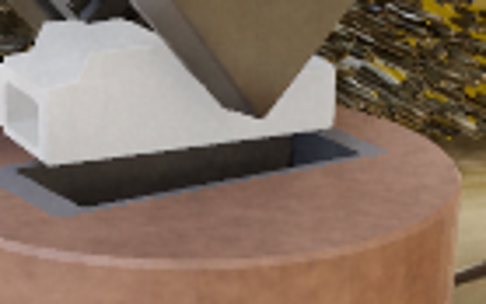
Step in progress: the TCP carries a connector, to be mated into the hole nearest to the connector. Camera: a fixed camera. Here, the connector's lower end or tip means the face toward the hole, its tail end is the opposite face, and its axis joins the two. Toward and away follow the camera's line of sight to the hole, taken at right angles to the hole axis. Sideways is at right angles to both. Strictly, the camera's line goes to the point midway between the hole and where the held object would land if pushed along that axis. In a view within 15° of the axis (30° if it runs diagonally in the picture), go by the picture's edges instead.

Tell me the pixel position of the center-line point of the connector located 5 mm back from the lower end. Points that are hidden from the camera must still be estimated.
(177, 81)
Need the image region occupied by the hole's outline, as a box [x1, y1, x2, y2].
[11, 123, 362, 208]
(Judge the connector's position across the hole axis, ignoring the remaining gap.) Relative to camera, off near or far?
Far
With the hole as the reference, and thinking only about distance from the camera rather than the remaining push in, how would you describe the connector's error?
Further from the camera than the target
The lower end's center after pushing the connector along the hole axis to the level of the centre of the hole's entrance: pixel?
(176, 136)
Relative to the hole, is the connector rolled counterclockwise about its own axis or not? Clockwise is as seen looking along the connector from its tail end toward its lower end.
No
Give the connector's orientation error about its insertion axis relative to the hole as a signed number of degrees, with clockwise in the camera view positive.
7°
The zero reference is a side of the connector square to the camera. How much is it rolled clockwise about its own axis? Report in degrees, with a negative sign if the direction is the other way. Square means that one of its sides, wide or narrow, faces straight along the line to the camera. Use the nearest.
-25
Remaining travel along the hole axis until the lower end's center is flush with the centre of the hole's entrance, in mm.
0.6 mm
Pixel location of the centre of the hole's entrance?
(199, 161)
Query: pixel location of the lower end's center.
(177, 131)
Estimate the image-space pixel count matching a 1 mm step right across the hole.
12.1
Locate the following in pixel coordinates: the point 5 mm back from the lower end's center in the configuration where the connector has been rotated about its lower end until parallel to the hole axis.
(178, 81)
